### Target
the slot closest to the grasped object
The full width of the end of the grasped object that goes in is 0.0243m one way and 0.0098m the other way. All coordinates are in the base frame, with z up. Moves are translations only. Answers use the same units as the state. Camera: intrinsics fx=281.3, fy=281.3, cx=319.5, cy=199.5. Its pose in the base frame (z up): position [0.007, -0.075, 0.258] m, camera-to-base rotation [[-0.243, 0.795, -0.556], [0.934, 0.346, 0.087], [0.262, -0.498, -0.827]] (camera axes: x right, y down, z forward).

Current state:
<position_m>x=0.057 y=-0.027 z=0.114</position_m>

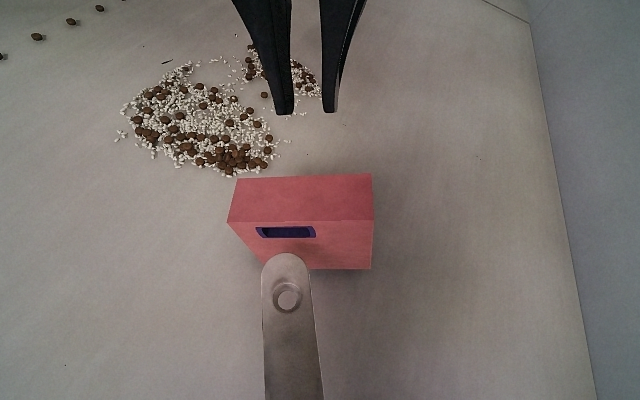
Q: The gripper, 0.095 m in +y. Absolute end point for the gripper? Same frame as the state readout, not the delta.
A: x=0.057 y=0.068 z=0.114
